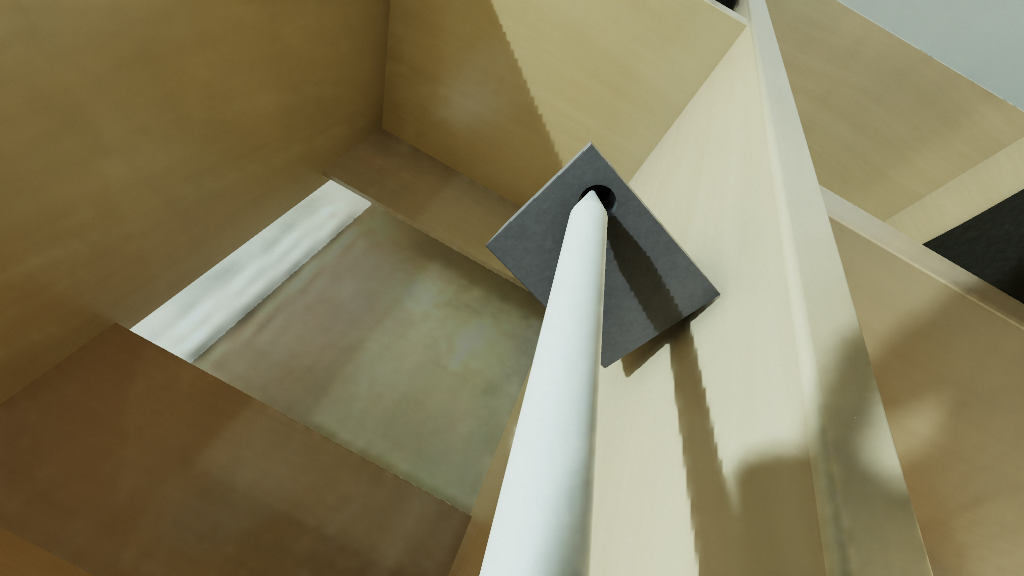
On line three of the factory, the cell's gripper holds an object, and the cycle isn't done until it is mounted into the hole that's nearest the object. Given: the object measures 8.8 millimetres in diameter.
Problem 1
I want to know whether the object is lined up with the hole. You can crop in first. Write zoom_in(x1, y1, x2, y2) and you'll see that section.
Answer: zoom_in(570, 150, 680, 260)
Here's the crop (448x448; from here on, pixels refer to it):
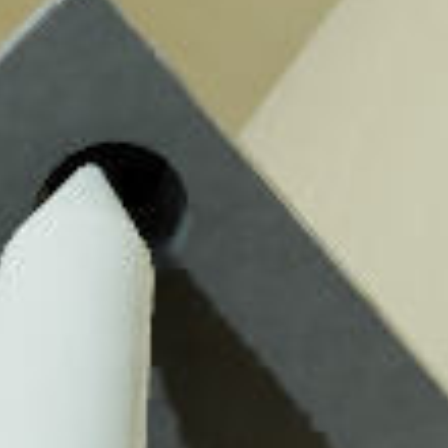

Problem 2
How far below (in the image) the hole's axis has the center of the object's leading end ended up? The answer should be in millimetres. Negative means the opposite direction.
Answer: -3.2

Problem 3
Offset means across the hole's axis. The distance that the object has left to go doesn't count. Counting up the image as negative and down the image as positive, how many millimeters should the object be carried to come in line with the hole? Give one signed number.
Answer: +3.2 mm

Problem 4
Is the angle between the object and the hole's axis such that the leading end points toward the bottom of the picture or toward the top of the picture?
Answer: Up

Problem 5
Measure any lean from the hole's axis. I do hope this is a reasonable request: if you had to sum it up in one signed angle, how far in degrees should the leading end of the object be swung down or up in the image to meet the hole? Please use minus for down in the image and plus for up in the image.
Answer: -11.7°

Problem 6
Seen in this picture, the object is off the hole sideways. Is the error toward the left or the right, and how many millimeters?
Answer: Toward the left, 1.7 mm

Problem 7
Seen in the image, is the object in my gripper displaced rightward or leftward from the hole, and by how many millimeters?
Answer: Leftward, 1.7 mm

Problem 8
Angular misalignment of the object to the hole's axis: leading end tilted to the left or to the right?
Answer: Right

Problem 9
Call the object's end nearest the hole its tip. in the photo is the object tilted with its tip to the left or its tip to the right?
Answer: right
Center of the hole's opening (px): (110, 220)
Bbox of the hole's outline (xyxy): [32, 141, 190, 296]
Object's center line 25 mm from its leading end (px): (65, 338)
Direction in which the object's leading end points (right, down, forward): [0.22, -0.56, 0.80]

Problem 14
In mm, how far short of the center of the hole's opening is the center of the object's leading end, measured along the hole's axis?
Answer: Hard to tell from nearly end-on: about 0 to 9 mm. A look from the side would settle it.
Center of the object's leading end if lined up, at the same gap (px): (110, 224)
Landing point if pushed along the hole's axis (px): (89, 172)
